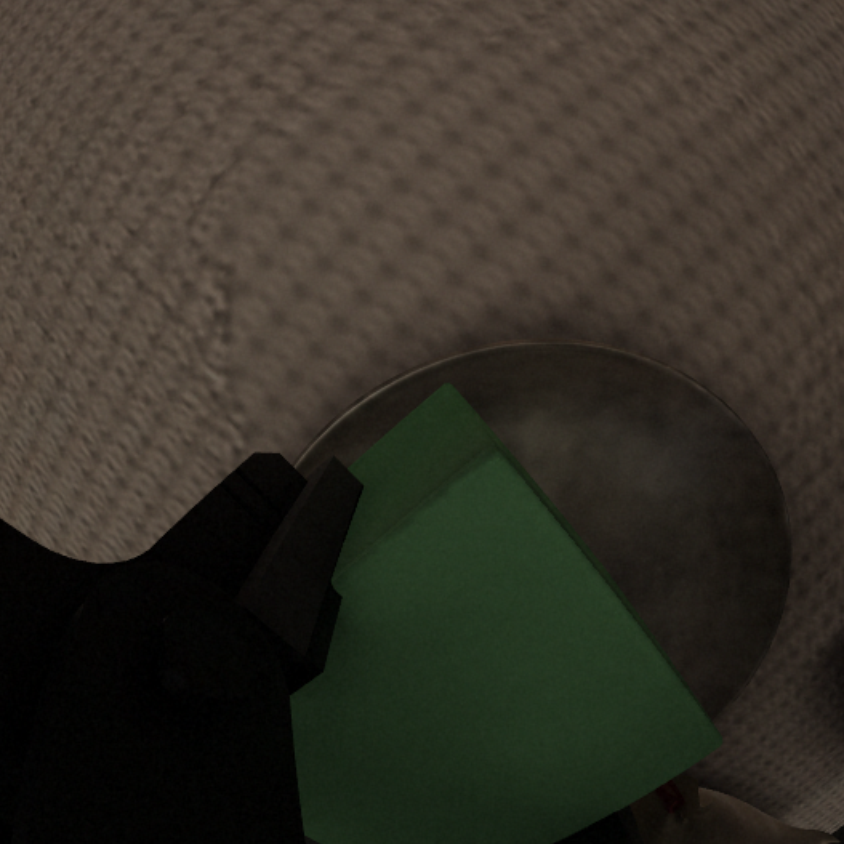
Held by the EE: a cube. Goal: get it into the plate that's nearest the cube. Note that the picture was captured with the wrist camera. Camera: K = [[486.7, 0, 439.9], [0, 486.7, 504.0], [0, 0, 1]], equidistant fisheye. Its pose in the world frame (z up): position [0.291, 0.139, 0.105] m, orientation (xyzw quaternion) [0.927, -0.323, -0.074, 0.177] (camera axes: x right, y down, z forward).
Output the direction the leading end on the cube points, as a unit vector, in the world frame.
[-0.06, 0.03, -1.00]

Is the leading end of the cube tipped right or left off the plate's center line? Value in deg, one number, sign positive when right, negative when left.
-4

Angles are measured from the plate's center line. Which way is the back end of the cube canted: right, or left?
It's canted right.

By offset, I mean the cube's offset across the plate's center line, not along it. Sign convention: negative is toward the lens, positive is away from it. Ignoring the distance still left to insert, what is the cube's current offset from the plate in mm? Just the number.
-31

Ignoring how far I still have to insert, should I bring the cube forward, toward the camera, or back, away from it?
I should bring it back.

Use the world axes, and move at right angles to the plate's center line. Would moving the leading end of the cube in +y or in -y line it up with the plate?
-y

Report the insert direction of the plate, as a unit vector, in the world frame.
[0.00, 0.00, -1.00]
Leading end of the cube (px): x=435, y=563
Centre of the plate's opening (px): x=539, y=649
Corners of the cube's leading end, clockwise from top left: x=256, y=551, x=449, y=377, x=606, y=569, x=425, y=696
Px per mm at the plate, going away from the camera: 3.2
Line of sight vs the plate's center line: 40°
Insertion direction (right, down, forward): [0.02, -0.37, 0.93]
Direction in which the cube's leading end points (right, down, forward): [-0.04, -0.36, 0.93]
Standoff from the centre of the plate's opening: 7 mm
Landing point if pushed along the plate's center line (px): x=436, y=545
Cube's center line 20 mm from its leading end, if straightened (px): x=431, y=624
